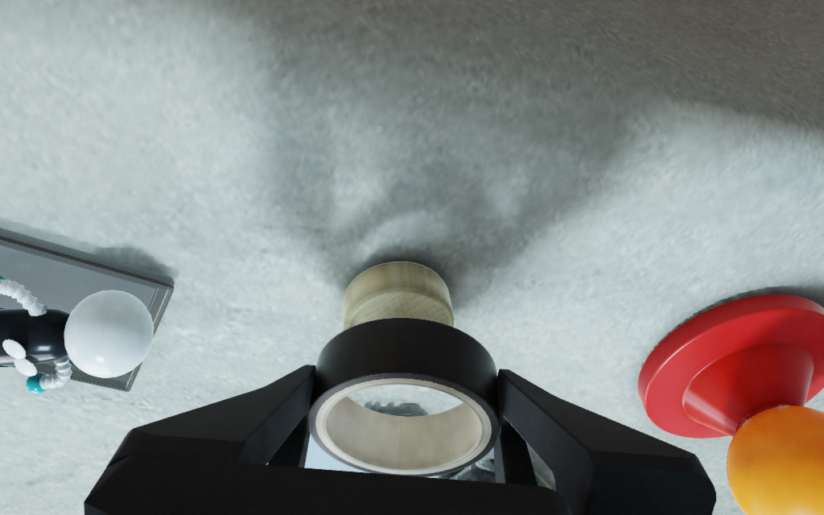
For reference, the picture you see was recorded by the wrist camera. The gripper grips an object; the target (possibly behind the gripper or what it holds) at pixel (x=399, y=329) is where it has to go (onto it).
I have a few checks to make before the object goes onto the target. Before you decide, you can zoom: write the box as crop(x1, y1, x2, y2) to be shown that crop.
crop(240, 150, 560, 470)
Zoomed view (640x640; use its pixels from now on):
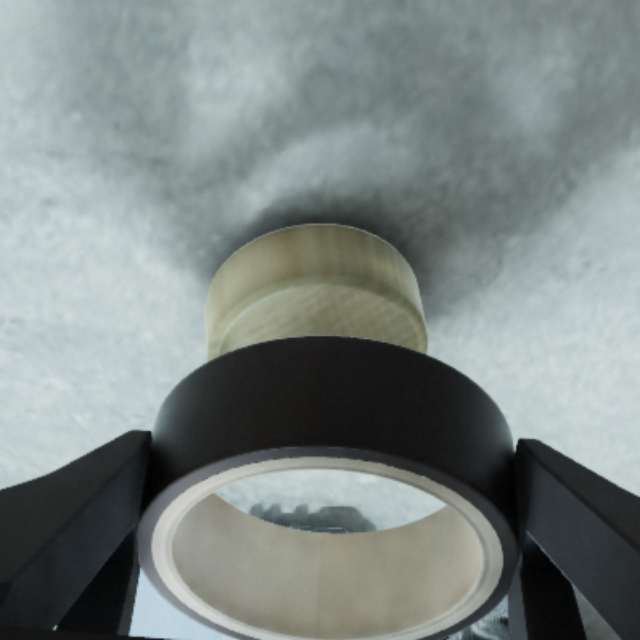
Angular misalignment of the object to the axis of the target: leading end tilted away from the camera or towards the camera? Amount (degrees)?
towards, 3°
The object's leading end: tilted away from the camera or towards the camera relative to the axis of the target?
towards
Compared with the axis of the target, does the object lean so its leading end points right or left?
right
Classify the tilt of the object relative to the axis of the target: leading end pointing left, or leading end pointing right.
right
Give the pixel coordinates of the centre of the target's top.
(319, 359)
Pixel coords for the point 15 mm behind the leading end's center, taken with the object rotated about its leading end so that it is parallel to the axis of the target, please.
(344, 543)
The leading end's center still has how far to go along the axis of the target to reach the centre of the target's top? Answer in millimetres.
17.0 mm
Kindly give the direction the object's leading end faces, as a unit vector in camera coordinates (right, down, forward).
[0.04, -0.70, 0.72]
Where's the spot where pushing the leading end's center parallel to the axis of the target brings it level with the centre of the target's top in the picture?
(320, 360)
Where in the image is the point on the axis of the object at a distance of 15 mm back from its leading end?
(327, 548)
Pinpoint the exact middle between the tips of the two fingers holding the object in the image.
(330, 476)
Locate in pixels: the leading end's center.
(332, 451)
